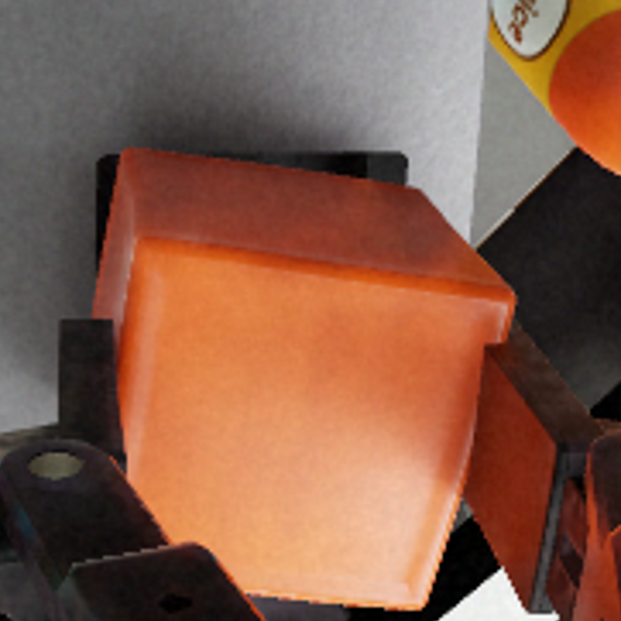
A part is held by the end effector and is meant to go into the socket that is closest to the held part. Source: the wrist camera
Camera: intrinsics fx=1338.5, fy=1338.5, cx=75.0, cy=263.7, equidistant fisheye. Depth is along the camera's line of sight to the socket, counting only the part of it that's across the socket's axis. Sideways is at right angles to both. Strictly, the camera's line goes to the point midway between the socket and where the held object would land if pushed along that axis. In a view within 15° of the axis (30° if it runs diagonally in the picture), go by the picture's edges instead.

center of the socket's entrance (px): [248, 298]
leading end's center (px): [246, 305]
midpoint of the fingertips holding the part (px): [284, 382]
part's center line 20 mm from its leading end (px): [265, 359]
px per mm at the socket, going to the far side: 6.0
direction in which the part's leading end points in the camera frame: [-0.01, -0.35, 0.94]
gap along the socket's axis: 2.0 mm
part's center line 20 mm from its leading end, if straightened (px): [264, 357]
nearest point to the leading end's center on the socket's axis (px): [250, 303]
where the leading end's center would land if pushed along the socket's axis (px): [244, 300]
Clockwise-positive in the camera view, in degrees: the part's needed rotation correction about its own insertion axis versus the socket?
-8.7°
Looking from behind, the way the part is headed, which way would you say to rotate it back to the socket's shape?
Counterclockwise.
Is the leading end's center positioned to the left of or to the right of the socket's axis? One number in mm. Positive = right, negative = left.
-0.7
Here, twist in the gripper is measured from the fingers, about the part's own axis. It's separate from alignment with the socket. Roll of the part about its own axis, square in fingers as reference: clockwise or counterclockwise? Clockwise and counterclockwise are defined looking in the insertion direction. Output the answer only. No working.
clockwise
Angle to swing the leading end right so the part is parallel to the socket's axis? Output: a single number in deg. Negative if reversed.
0.0
